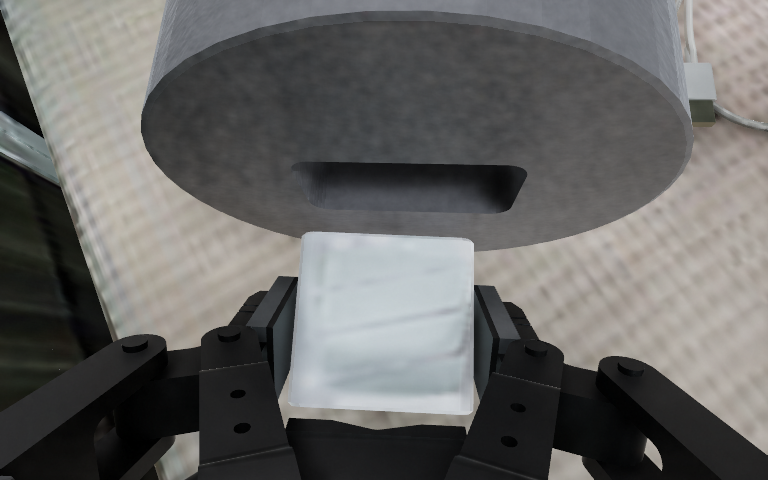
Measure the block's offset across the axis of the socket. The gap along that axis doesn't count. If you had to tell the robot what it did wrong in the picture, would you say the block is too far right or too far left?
I'd say it's too far left.

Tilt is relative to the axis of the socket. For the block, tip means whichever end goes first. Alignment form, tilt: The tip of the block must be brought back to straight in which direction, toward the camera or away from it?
The tip must be brought back 3.3° away from the camera.

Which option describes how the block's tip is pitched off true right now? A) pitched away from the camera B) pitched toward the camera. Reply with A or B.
B

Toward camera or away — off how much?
30.8 mm away from the camera.
